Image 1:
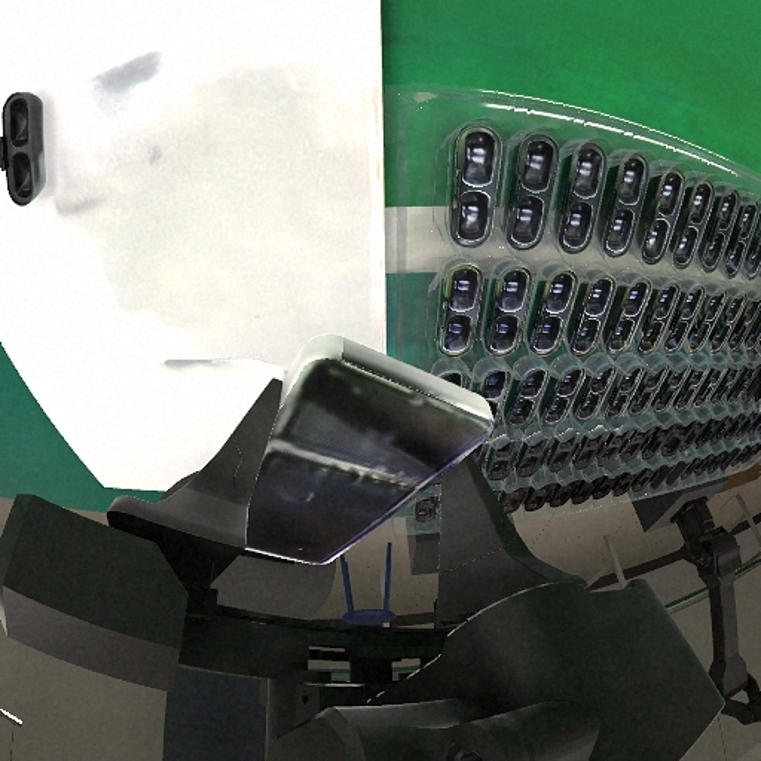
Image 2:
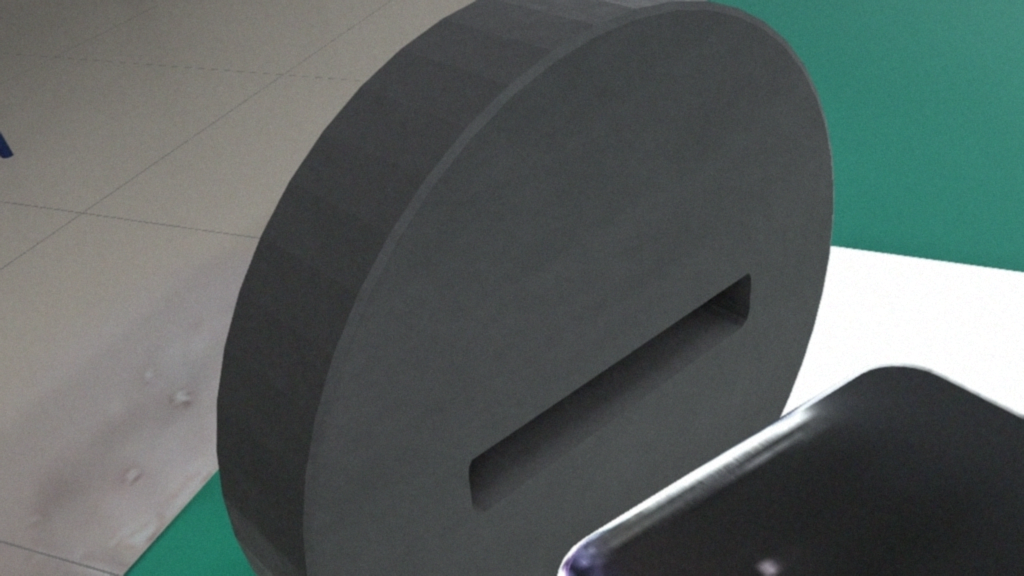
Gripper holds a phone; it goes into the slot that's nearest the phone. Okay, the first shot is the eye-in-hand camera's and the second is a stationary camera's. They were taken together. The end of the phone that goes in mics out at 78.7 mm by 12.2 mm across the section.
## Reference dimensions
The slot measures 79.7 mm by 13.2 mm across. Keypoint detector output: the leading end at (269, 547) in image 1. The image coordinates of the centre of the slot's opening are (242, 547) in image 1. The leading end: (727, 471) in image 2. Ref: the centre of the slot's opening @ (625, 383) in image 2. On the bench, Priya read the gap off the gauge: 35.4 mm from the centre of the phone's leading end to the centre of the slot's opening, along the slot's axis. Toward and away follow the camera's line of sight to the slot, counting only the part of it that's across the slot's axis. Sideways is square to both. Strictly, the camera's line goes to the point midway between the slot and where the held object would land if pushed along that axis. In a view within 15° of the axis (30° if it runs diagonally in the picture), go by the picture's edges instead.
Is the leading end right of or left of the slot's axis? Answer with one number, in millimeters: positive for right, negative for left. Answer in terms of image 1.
17.6
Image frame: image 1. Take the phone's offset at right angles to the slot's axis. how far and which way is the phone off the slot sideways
17.6 mm right
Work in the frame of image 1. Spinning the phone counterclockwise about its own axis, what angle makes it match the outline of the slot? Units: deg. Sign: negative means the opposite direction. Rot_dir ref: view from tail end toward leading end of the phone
0
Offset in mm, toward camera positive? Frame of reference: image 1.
7.1 mm
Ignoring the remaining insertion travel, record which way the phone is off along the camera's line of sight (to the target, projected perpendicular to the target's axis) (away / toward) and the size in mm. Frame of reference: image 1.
Toward, 7.1 mm
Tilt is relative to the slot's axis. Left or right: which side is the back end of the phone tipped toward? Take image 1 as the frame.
Right
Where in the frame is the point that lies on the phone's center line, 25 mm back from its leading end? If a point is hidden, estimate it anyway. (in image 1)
(281, 534)
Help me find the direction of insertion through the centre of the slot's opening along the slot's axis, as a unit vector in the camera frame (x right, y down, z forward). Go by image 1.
[-0.39, 0.69, 0.61]
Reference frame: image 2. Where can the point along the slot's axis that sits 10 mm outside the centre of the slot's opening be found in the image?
(666, 405)
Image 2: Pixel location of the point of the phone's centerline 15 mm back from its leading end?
(802, 523)
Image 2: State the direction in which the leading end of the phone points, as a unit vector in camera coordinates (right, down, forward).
[-0.58, -0.39, 0.72]
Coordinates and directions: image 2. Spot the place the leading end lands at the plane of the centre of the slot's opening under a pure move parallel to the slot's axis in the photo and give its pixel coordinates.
(565, 378)
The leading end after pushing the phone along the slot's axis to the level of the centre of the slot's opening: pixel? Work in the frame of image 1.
(262, 564)
